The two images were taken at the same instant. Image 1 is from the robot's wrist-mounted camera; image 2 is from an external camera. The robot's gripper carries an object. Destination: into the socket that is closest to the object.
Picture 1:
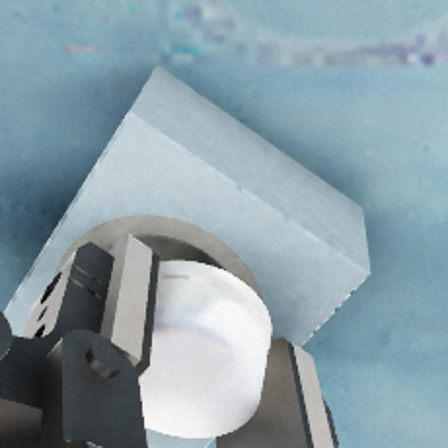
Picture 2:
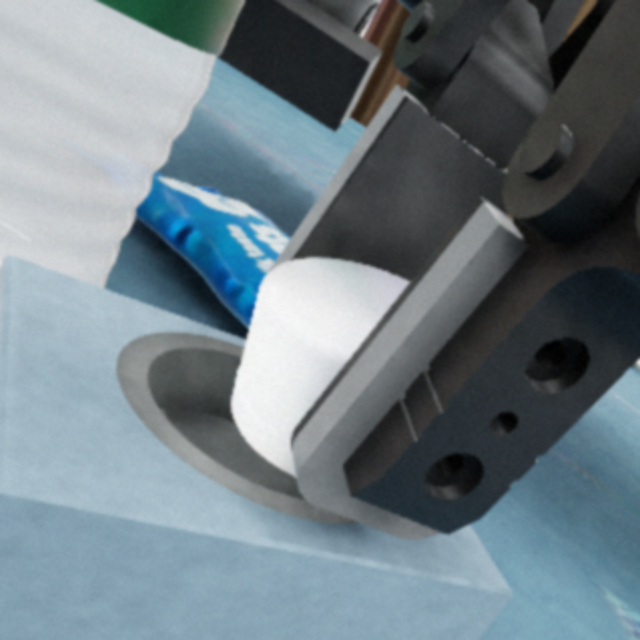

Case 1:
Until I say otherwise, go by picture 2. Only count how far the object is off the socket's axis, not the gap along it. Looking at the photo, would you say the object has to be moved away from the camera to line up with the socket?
Yes
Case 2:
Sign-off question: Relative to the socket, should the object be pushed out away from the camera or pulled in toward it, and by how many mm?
Out away from the camera, 1.1 mm
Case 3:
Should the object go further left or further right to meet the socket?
left
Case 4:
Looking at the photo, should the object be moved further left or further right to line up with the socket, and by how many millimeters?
Further left, 8.6 mm
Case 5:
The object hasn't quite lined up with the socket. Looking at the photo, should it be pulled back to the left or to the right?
It should be pulled back to the left.
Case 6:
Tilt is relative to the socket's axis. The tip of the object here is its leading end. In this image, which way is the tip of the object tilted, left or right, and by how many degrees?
Right, 8 degrees
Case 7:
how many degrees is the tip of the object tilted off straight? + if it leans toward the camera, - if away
-9°
